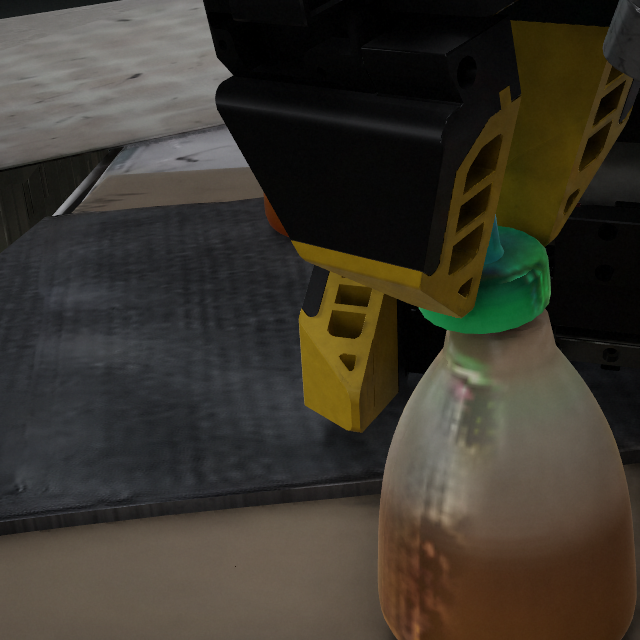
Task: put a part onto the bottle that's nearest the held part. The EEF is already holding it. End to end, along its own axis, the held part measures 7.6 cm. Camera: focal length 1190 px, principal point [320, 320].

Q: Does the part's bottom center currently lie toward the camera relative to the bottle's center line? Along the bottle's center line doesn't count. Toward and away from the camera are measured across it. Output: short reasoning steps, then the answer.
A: Bottom at [483, 299], bottle at [498, 315]
Gap along the axis ≈ 5.0 mm
Pushed straight on, it lands at [484, 318]
Its miss has a component of 2.2 px toward the camera
Scale that way ≈ 1.61 px/mm
Offset = 2.2 / 1.61 = 1.4 mm
=> yes
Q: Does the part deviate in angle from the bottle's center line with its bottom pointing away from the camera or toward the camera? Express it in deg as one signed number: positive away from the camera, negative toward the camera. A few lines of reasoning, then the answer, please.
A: Bottom at [483, 299]
10 mm back along its center line: [481, 263]
If it were straight, that would be at [482, 260]
The difference has a component of 2.6 px toward the camera
At about 1.48 px/mm, that's 2.6 / 1.48 = 1.8 mm
Its rear end leans asin(1.8 / 10) = 10° that way, so its bottom points away from the camera
=> 10
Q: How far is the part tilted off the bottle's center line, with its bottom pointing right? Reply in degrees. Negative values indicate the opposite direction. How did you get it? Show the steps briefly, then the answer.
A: Bottom at [483, 299]
10 mm back along its center line: [481, 263]
If it were straight, that would be at [482, 260]
The difference has a component of 1.5 px left
At about 4.24 px/mm, that's 1.5 / 4.24 = 0.4 mm
Its rear end leans asin(0.4 / 10) = 2° that way, so its bottom points right
=> 2
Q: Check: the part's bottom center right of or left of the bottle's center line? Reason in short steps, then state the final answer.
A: Bottom at [483, 299], bottle at [498, 315]
Gap along the axis ≈ 5.0 mm
Pushed straight on, it lands at [484, 318]
Its miss has a component of 14.1 px left
Scale that way ≈ 4.14 px/mm
Offset = 14.1 / 4.14 = 3.4 mm
=> left
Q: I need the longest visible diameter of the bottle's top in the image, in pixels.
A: 101
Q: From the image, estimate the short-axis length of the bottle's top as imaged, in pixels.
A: 39
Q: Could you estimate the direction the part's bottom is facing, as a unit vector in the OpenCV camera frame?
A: [0.14, 0.83, 0.54]
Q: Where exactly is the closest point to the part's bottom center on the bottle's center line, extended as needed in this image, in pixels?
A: [497, 296]
